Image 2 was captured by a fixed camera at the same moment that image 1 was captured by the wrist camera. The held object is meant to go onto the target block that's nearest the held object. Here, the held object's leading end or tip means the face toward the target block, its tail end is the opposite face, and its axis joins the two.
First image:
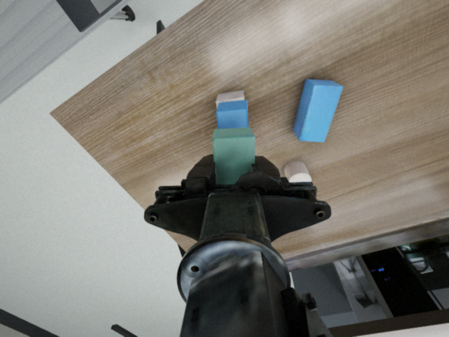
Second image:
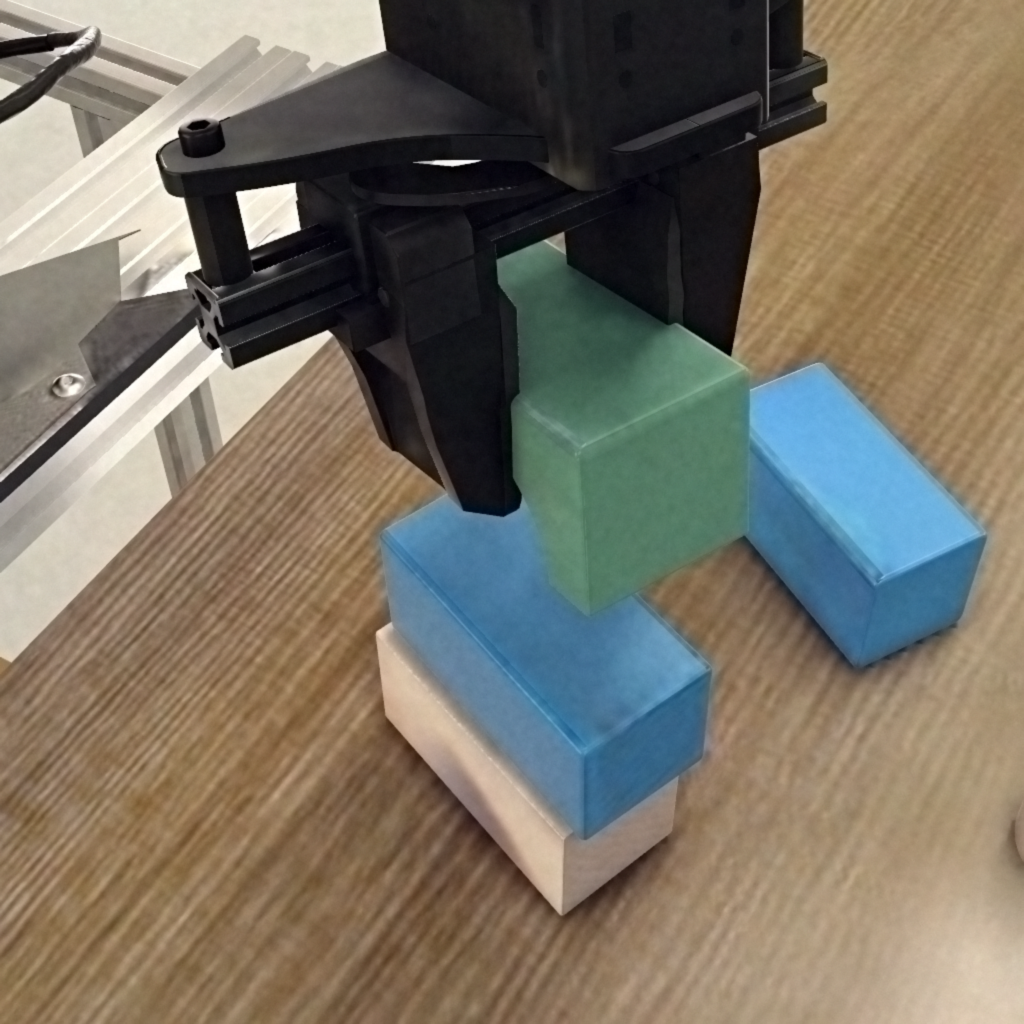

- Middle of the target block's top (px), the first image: (234, 141)
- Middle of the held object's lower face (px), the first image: (233, 163)
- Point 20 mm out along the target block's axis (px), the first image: (233, 150)
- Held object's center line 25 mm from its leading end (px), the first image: (233, 175)
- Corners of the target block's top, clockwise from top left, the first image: (215, 111), (248, 108), (250, 166), (222, 168)
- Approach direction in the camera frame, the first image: [0.05, -0.55, 0.83]
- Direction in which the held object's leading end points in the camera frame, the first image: [0.04, -0.38, 0.92]
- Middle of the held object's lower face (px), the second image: (554, 480)
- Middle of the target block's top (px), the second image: (539, 595)
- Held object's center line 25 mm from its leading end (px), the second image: (540, 348)
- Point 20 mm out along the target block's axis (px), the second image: (539, 521)
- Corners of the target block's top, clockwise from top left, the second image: (373, 529), (503, 459), (719, 667), (582, 756)
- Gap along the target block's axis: 34.2 mm
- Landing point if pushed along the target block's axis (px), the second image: (553, 612)
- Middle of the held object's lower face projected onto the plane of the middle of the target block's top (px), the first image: (234, 145)

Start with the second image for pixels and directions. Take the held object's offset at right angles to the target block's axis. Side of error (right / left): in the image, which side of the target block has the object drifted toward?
Right

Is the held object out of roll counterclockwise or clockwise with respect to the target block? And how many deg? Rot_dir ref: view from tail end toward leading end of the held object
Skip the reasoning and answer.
Clockwise, 3°

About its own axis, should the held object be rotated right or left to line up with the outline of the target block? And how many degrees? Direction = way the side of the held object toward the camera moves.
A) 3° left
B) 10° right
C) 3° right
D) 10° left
C

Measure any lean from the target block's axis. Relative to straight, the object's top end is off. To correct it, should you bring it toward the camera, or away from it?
toward

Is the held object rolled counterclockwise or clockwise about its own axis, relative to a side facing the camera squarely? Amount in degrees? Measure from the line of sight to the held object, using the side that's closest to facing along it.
Counterclockwise, 31°

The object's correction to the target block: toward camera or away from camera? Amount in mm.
Away from camera, 3.8 mm.

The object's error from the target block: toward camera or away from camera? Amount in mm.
Toward camera, 3.8 mm.

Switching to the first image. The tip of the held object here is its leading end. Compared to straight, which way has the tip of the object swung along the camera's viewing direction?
Away from the camera

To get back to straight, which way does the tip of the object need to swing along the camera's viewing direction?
Toward the camera
